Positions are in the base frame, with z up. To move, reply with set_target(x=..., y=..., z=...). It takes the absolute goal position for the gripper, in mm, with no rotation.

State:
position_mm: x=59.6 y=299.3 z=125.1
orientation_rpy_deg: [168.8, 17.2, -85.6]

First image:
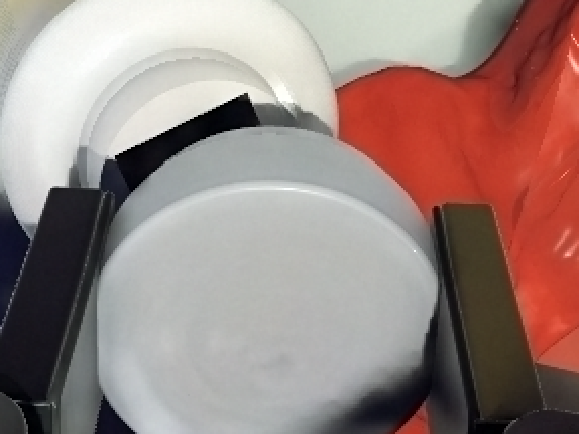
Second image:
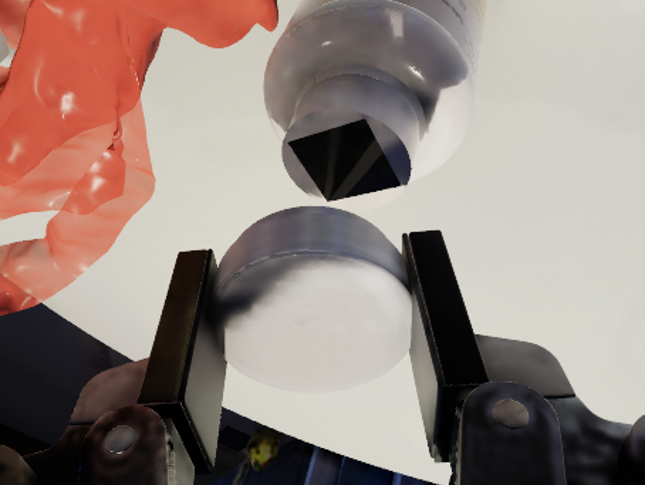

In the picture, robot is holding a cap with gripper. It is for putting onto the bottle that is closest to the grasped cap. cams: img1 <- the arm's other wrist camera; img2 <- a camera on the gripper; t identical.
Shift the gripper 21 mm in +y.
set_target(x=59.6, y=320.3, z=125.1)
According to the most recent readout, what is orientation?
[168.8, 17.2, -85.6]
